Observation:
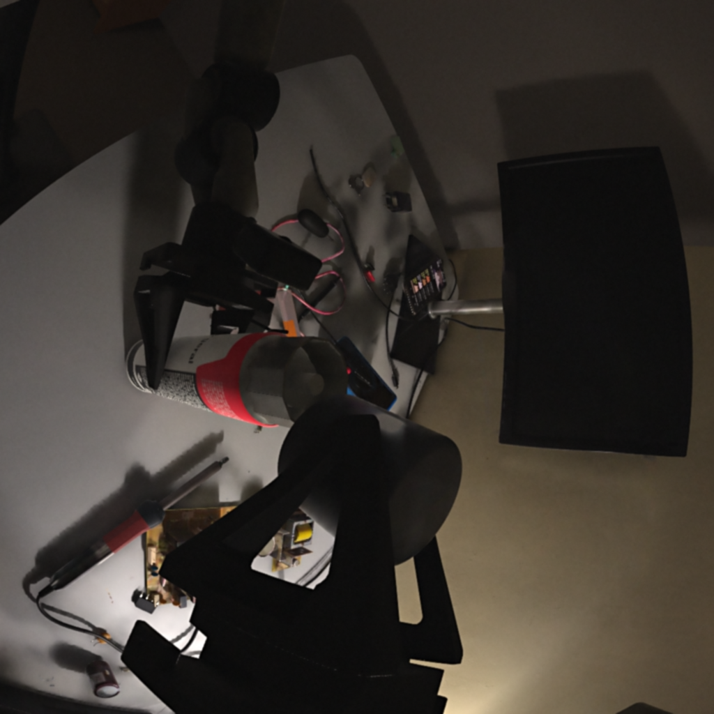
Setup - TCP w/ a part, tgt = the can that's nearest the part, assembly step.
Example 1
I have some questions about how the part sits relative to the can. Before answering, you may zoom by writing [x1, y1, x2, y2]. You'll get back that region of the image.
[150, 270, 460, 580]
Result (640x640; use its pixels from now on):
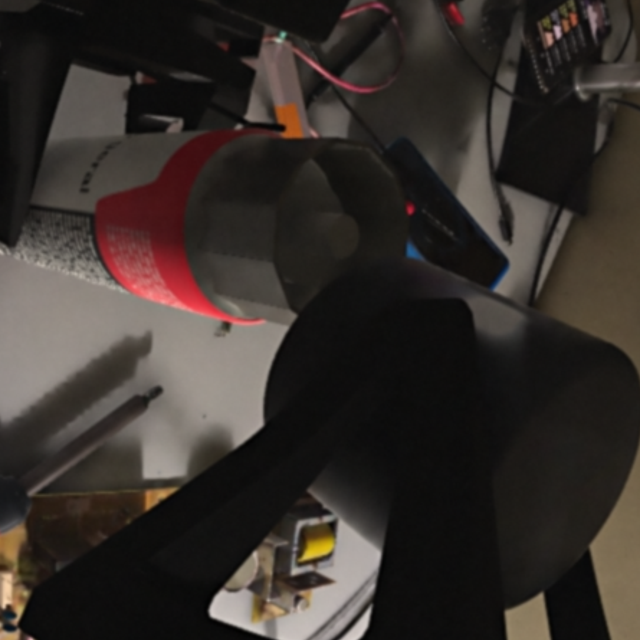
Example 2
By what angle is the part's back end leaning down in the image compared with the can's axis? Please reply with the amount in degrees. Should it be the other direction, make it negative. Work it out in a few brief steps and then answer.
Leading end at (374, 378)
50 mm back along its center line: (561, 492)
If it were straight, that would be at (595, 427)
The difference has a component of 64.3 px down in the image
At about 5.74 px/mm, that's 64.3 / 5.74 = 11.2 mm
Its back end leans asin(11.2 / 50) = 13° that way, so its leading end points up in the image
Answer: 13
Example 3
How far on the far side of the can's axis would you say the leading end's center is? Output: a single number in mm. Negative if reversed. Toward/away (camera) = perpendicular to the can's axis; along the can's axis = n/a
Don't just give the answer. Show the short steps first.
Leading end at (374, 378), can at (347, 236)
Gap along the axis ≈ 22.2 mm
Pushed straight on, it lands at (301, 359)
Its miss has a component of 24.7 px toward the camera
Scale that way ≈ 3.0 px/mm
Offset = 24.7 / 3.0 = 8.2 mm
Answer: -8.2
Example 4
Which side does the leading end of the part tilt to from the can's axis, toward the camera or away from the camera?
Away
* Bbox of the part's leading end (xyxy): [264, 256, 466, 489]
